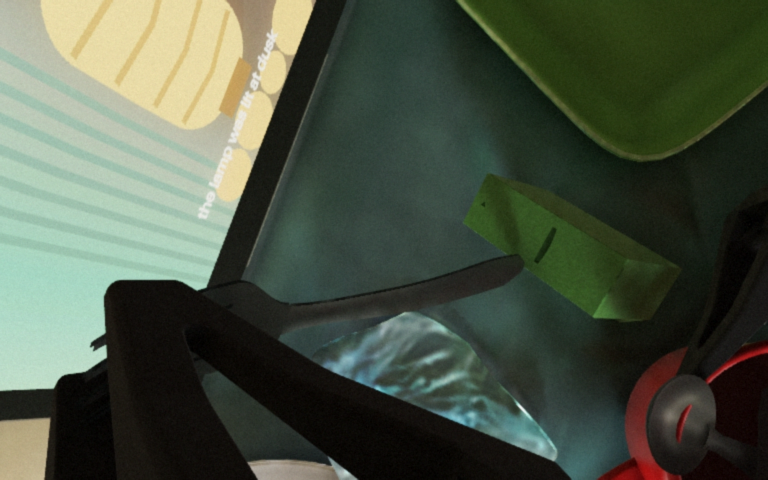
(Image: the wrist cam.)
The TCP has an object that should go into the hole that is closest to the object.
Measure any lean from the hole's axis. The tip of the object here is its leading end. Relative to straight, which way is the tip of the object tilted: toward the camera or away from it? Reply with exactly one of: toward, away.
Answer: away
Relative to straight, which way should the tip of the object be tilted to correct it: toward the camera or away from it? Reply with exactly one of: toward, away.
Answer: toward
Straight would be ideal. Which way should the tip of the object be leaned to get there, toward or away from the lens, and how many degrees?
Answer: Toward the lens, 11°
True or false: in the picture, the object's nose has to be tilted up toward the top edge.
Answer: False
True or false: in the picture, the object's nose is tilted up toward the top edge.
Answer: True
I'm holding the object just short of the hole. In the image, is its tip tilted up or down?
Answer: Up
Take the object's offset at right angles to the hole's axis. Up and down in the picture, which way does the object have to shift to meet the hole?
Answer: Up
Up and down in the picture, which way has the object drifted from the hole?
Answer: Down
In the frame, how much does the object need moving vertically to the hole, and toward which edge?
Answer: 10.2 mm, toward the top edge
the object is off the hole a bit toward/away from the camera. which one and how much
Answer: away, 7.7 mm
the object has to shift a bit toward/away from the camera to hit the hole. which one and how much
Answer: toward, 7.7 mm
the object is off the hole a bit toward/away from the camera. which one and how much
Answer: away, 7.7 mm
